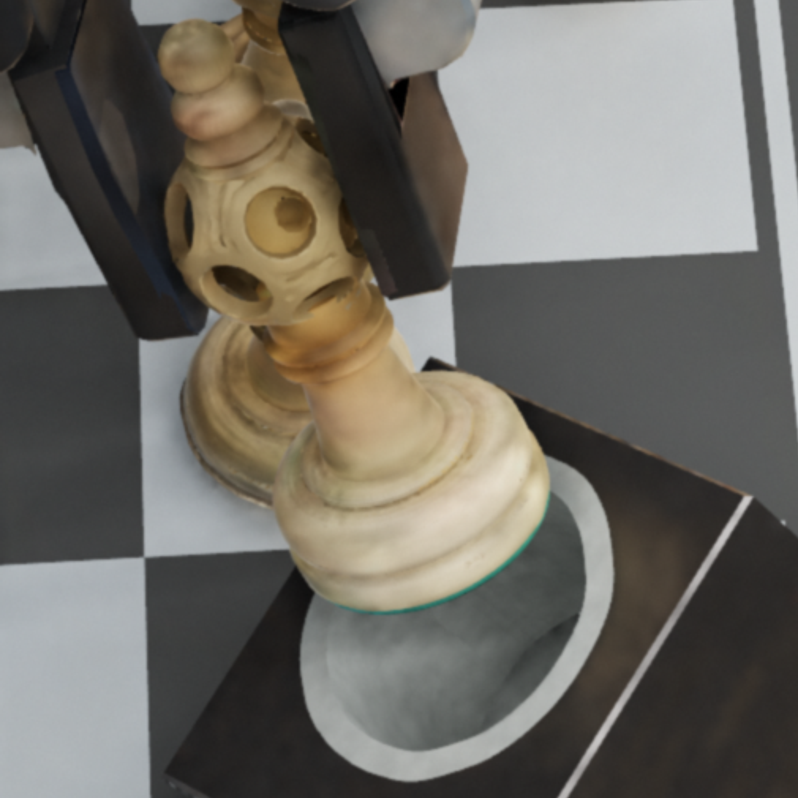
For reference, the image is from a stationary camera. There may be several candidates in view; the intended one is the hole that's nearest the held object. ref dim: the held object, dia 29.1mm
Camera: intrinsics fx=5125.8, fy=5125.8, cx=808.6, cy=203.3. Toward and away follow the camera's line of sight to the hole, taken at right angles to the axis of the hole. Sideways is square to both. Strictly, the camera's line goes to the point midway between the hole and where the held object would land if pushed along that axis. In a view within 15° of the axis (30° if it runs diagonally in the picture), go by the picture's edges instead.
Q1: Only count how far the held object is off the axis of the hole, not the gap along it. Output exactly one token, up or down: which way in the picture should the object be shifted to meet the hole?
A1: down
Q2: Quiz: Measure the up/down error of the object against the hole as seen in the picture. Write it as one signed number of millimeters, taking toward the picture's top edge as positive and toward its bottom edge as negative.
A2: +5.1 mm
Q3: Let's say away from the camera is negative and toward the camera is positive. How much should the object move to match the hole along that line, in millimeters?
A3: +5.0 mm
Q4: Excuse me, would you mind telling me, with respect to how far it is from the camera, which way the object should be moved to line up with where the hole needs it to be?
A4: Nearer the camera
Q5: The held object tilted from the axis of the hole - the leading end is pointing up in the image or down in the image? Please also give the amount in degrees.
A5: 19.8 deg down
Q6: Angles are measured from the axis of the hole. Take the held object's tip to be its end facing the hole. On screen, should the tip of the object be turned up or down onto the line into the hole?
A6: up
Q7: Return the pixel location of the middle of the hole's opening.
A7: (455, 610)
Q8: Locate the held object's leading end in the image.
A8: (428, 525)
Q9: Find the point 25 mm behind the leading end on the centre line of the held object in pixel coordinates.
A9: (346, 352)
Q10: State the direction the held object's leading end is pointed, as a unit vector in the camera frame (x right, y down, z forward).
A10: [0.30, 0.76, 0.57]
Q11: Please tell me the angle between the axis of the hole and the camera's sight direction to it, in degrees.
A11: 43.7
